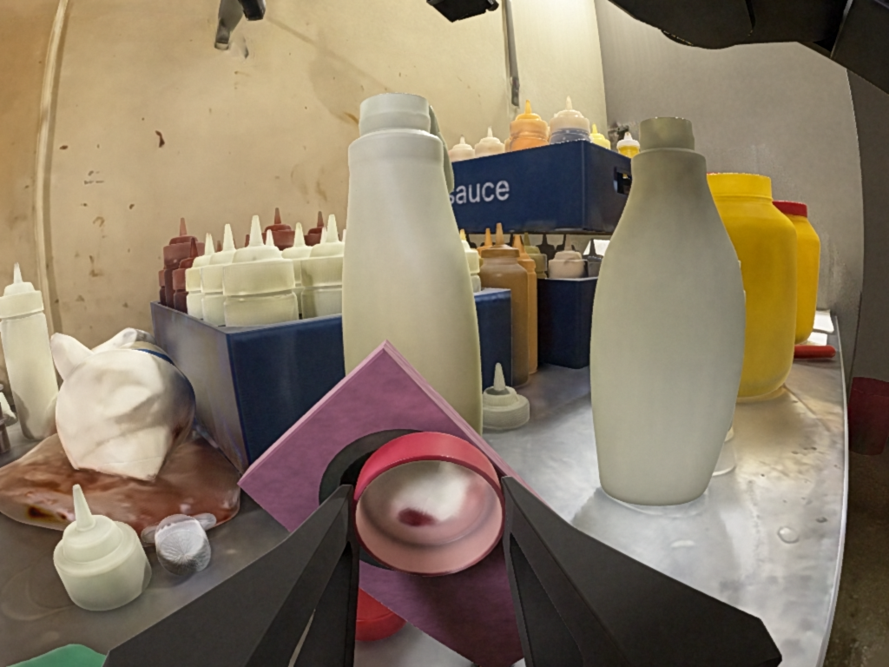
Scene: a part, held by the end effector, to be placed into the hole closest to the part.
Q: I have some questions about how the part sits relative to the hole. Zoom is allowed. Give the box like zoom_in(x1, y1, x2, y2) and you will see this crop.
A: zoom_in(230, 330, 520, 620)
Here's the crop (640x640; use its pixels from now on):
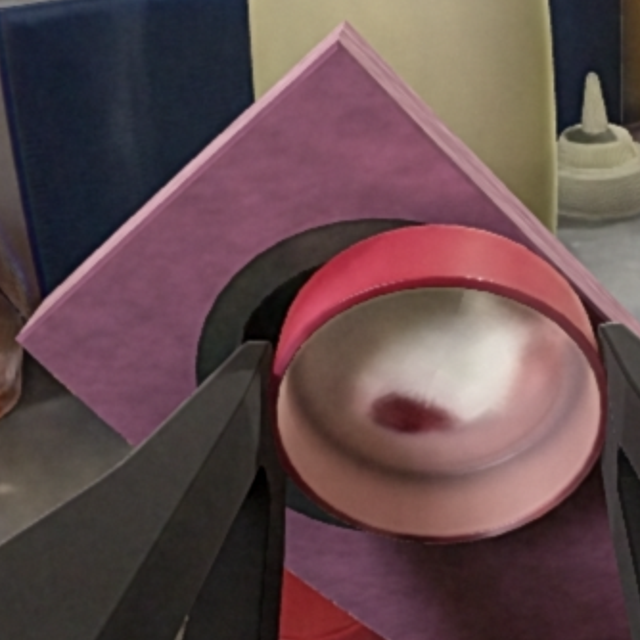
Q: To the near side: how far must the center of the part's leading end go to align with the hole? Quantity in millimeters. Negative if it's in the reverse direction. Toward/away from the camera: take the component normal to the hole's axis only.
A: -8
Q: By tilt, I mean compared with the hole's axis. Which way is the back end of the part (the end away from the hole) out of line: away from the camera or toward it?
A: Away from the camera
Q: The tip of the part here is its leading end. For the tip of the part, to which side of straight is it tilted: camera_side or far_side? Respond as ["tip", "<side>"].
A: ["tip", "camera_side"]
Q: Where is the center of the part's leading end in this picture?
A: (436, 354)
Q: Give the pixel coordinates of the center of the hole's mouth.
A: (384, 391)
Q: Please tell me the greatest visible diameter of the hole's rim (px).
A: 307 px
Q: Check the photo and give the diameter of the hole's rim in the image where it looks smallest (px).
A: 251 px
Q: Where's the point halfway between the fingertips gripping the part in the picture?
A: (437, 375)
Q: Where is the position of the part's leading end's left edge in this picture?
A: (284, 348)
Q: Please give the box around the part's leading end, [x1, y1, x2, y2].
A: [284, 220, 586, 467]
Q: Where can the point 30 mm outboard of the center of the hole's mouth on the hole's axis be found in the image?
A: (374, 544)
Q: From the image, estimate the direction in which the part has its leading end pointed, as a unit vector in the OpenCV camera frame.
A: [-0.05, -0.24, 0.97]
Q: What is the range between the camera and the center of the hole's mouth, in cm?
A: 13.0 cm
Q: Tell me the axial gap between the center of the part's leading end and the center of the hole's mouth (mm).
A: 3 mm
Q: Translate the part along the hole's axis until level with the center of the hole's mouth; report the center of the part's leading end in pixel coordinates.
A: (436, 340)
